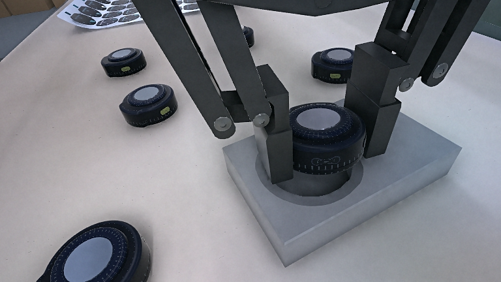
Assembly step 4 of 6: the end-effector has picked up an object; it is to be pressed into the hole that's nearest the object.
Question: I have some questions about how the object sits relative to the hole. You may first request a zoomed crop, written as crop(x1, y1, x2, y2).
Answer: crop(220, 50, 420, 250)
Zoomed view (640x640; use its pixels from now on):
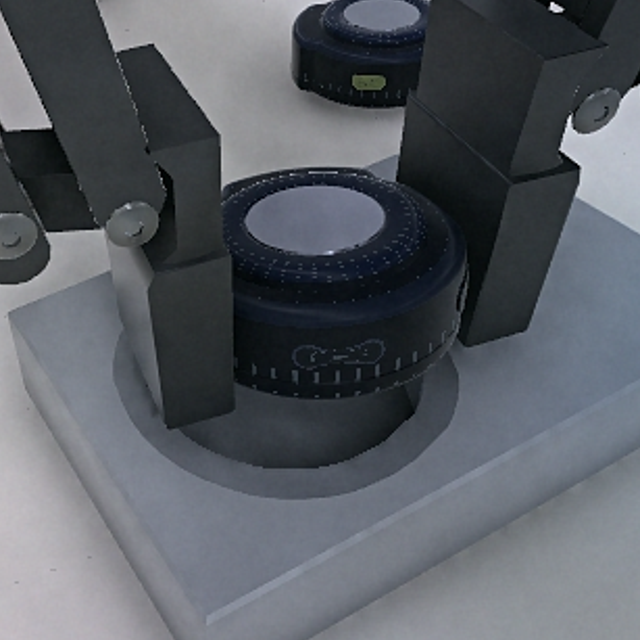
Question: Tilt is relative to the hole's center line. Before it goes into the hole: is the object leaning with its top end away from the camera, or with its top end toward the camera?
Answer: away
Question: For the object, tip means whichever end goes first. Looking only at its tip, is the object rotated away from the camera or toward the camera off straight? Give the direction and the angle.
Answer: Toward the camera, 7°
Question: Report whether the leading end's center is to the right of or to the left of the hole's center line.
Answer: right
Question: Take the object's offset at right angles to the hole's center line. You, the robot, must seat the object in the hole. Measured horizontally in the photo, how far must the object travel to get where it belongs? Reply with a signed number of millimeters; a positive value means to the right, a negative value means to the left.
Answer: -4 mm
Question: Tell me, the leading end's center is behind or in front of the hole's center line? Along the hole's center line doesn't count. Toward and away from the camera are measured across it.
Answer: behind
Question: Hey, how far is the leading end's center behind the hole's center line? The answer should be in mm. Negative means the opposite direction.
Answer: 2
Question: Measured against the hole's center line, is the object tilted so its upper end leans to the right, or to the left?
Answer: left
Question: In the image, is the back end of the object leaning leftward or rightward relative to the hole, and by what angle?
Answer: Leftward, 4°
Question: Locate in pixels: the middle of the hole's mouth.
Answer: (277, 352)
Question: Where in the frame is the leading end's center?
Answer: (313, 308)
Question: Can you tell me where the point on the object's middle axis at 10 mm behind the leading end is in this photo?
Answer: (312, 230)
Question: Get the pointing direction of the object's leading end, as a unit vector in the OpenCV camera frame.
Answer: [0.15, 0.83, 0.54]
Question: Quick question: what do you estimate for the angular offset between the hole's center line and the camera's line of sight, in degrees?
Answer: 44 degrees
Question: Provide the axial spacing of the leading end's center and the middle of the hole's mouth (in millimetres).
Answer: 5 mm
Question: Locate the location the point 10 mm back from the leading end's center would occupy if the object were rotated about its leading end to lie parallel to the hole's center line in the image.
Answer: (319, 238)
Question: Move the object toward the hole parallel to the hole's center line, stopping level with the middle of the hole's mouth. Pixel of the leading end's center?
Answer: (311, 339)
